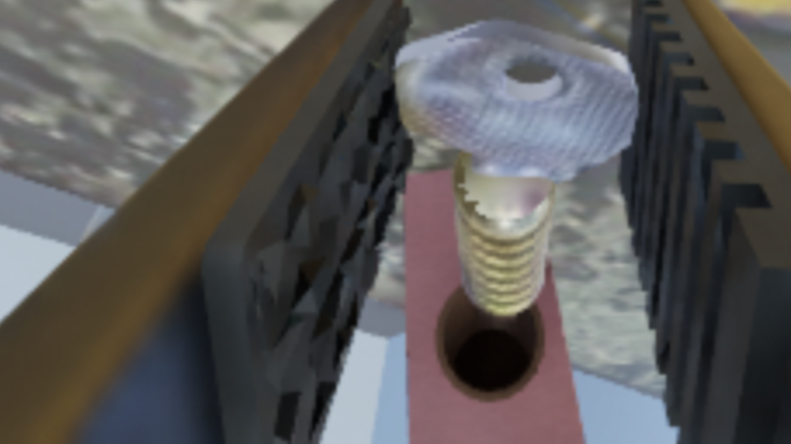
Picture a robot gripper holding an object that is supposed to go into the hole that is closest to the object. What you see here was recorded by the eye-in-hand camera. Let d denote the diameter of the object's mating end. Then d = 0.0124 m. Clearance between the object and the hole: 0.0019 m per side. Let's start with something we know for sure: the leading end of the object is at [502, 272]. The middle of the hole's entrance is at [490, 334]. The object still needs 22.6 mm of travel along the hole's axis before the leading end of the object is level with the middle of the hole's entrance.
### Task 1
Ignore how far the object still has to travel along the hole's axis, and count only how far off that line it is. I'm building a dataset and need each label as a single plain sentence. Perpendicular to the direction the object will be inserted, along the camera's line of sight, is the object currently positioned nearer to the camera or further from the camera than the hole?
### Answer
It is positioned further from the camera.
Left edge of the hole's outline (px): [441, 336]
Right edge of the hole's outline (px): [538, 332]
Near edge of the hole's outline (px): [491, 392]
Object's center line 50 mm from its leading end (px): [505, 56]
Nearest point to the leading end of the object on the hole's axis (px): [487, 282]
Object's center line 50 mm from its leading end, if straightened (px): [500, 58]
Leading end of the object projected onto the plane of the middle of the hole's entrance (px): [502, 324]
